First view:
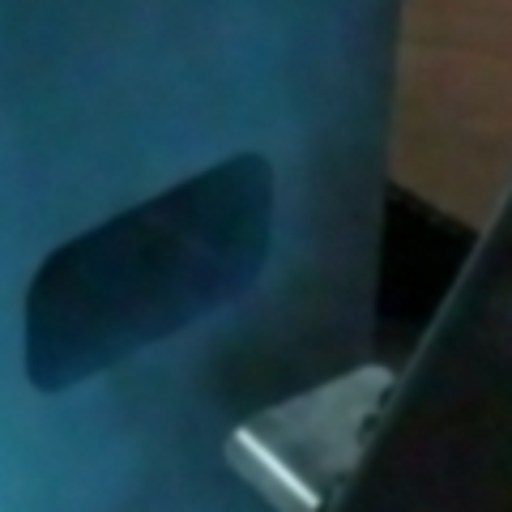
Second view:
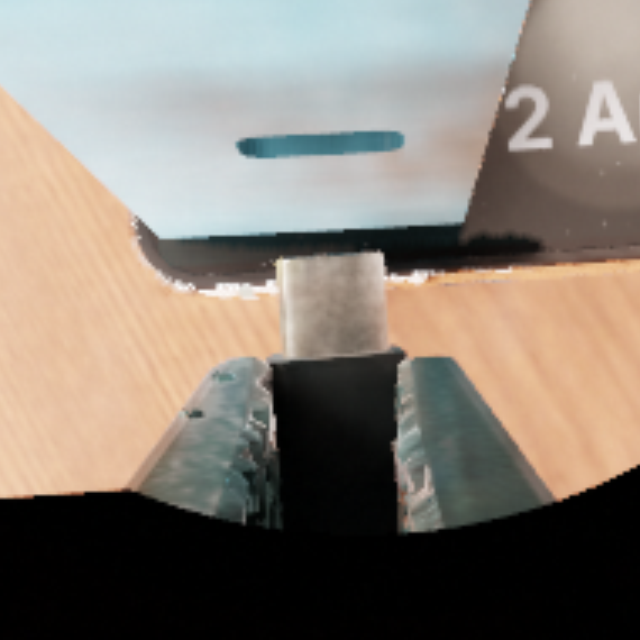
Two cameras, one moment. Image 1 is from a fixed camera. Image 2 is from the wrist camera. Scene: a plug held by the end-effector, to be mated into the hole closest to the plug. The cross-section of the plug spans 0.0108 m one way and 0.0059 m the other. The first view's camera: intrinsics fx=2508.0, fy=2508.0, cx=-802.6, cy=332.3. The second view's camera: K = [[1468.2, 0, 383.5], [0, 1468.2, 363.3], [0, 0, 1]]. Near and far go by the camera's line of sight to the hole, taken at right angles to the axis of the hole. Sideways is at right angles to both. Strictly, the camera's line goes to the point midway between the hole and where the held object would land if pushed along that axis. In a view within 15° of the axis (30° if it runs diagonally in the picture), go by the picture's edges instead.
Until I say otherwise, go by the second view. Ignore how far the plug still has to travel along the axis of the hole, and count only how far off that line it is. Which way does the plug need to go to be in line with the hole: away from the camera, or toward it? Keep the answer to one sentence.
It needs to go toward the camera.
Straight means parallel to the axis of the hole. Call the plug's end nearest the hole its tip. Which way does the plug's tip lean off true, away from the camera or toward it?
Toward
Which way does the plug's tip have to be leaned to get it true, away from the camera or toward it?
Away
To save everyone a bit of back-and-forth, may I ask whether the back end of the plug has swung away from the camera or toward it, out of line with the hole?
Away
